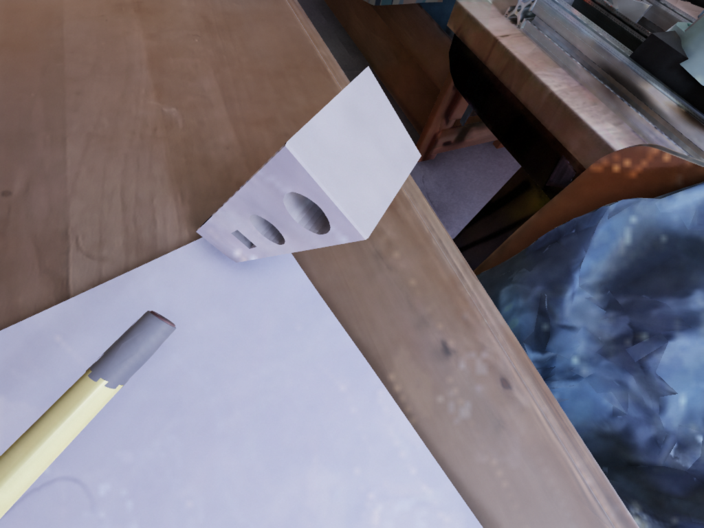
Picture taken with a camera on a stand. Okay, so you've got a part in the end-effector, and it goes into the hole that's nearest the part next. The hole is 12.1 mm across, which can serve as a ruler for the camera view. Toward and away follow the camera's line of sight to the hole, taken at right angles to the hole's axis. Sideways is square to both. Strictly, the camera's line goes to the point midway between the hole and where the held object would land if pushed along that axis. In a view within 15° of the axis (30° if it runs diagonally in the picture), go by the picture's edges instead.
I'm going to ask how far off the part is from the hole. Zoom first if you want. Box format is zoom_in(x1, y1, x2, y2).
zoom_in(10, 110, 310, 410)
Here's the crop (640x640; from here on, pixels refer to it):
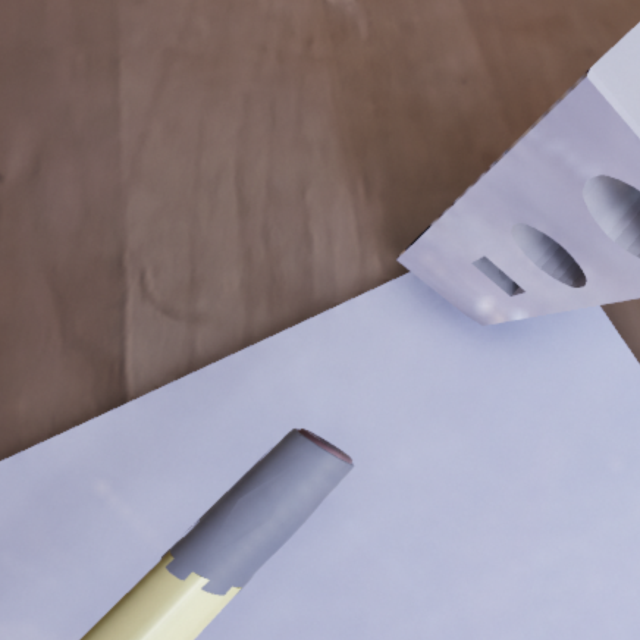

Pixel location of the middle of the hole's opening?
(548, 257)

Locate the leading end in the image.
(328, 443)

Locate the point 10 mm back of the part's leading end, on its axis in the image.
(248, 526)

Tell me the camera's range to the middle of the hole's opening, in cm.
7.9 cm

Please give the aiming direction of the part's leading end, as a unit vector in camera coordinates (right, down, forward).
[0.50, -0.75, 0.44]

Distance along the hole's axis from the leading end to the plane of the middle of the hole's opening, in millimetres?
32 mm

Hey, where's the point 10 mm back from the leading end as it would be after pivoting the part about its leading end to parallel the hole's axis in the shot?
(249, 527)

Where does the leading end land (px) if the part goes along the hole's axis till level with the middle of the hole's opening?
(522, 238)

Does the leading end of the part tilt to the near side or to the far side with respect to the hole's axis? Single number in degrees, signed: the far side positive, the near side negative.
0

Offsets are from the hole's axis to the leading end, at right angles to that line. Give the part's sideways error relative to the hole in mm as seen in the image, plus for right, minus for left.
-4 mm

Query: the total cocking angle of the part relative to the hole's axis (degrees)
1 deg
